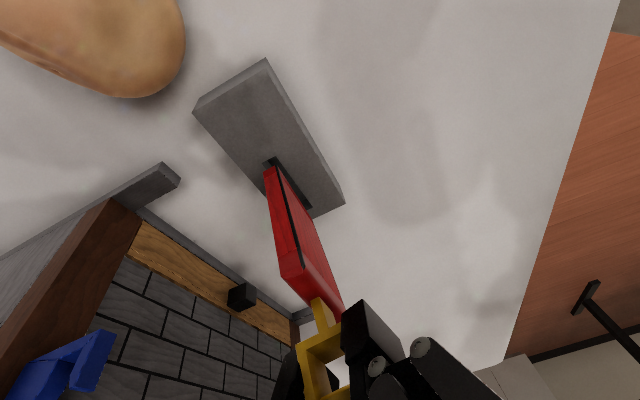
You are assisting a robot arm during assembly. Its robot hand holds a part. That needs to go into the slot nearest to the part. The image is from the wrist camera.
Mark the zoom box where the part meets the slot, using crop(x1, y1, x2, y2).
crop(140, 60, 480, 400)
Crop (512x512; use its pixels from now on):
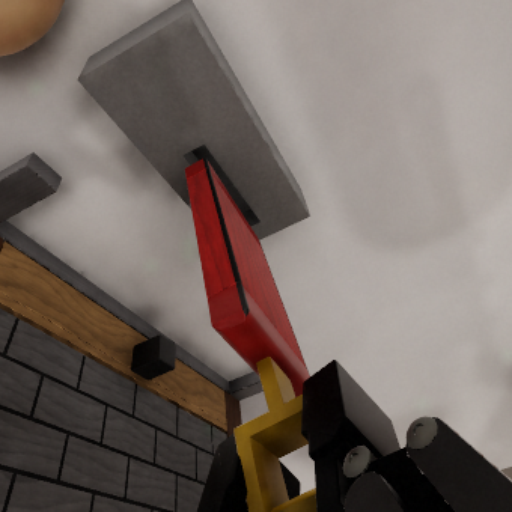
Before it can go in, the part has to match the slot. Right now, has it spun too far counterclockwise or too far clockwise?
clockwise
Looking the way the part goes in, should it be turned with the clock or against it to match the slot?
Against it
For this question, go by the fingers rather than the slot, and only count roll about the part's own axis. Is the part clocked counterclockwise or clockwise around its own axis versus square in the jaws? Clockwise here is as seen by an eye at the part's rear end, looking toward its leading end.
clockwise
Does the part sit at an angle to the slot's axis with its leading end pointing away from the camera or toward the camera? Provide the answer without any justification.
away
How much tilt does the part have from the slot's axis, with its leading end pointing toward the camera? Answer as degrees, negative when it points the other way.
-5
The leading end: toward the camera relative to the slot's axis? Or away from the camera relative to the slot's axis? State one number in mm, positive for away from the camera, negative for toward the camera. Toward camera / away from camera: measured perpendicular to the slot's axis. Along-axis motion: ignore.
-0.1
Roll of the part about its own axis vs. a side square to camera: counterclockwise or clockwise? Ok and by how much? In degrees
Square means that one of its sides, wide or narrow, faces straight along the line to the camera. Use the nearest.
counterclockwise, 15 deg
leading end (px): (224, 206)
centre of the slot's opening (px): (225, 191)
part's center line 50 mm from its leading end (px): (255, 310)
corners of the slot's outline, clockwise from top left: (182, 155), (204, 144), (260, 221), (242, 230)
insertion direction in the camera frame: [-0.16, -0.64, 0.75]
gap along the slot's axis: 8.8 mm
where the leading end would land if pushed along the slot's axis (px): (223, 191)
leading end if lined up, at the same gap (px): (226, 206)
